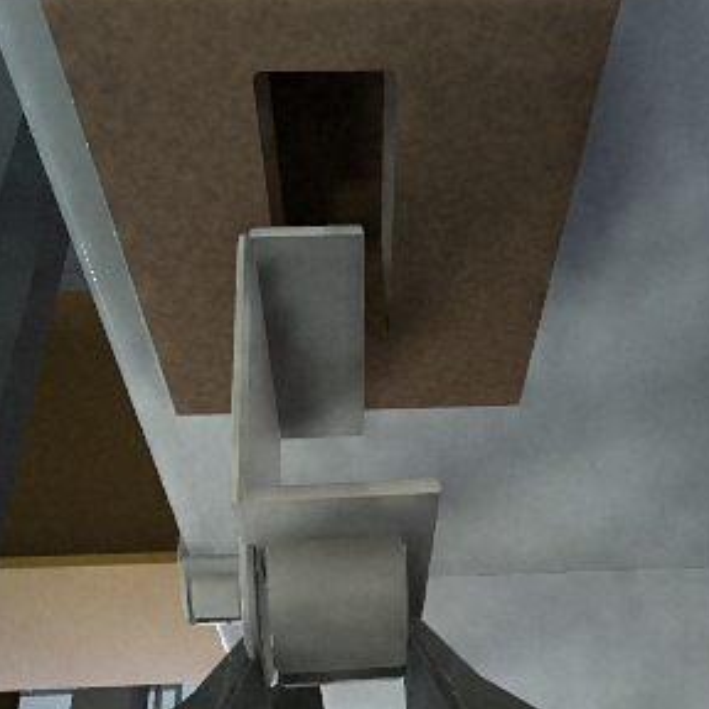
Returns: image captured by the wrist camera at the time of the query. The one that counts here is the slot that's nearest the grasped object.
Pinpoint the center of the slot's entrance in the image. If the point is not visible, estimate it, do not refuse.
(331, 224)
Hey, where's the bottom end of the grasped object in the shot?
(310, 342)
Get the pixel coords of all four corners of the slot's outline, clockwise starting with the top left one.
(251, 71), (397, 70), (389, 333), (284, 336)
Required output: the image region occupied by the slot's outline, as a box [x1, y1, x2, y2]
[251, 70, 397, 336]
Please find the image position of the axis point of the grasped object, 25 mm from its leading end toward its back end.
(313, 435)
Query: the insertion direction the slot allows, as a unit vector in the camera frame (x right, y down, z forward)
[-0.06, -0.85, 0.52]
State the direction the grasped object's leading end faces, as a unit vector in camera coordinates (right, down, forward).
[-0.08, -0.85, 0.52]
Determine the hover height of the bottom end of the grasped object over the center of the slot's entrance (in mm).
13 mm
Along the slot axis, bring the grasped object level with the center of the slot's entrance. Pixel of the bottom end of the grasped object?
(309, 301)
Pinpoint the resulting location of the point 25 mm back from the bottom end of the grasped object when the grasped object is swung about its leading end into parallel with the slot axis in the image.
(310, 435)
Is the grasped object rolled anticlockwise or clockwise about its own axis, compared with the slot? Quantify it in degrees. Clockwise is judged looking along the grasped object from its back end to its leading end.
0°
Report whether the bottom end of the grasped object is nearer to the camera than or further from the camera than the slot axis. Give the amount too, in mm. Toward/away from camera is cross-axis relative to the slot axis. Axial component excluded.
Further, 20 mm
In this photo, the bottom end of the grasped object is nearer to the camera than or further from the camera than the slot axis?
Further
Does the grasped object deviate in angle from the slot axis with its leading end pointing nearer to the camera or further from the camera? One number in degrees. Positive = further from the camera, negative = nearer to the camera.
0
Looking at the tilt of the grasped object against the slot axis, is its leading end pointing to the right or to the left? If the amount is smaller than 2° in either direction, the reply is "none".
none
